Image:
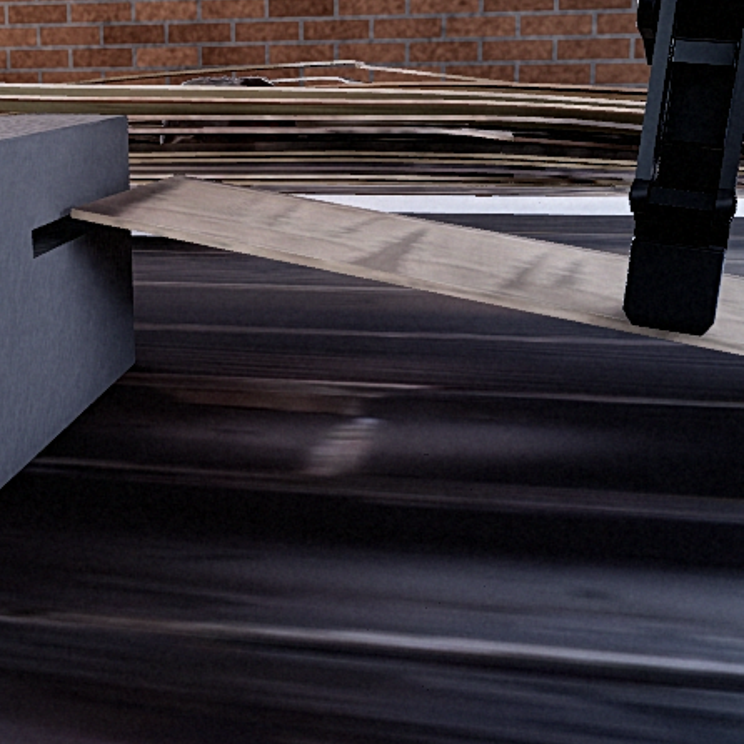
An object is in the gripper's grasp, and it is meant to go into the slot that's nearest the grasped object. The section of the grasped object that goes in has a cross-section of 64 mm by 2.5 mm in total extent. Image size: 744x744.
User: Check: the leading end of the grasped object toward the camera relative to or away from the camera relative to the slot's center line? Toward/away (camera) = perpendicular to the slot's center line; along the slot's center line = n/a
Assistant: Away
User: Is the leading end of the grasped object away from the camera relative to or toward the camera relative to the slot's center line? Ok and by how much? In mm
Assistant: Away, 12.6 mm
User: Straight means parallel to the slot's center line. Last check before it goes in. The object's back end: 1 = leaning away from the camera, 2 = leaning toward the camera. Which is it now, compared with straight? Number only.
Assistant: 2
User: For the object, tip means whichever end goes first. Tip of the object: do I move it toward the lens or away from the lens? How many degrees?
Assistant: Toward the lens, 10°
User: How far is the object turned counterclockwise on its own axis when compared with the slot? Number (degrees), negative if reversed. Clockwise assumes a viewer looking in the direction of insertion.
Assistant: 3
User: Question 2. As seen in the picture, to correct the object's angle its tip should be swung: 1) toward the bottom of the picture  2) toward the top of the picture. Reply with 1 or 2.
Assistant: 1
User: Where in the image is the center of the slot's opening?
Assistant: [77, 224]
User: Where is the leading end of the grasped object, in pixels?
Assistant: [128, 194]
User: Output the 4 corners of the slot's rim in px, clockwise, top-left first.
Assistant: [31, 230], [114, 196], [114, 219], [33, 258]
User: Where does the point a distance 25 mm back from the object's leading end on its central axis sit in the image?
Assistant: [207, 208]
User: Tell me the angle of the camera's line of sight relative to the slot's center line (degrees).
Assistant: 71°
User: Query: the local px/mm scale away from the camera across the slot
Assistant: 1.2
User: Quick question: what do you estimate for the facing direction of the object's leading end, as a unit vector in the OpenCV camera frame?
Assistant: [-0.91, -0.18, 0.38]
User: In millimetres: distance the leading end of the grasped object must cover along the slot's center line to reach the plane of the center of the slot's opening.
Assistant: 10.9 mm
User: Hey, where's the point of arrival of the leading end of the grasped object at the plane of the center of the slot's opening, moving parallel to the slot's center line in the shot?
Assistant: [92, 193]
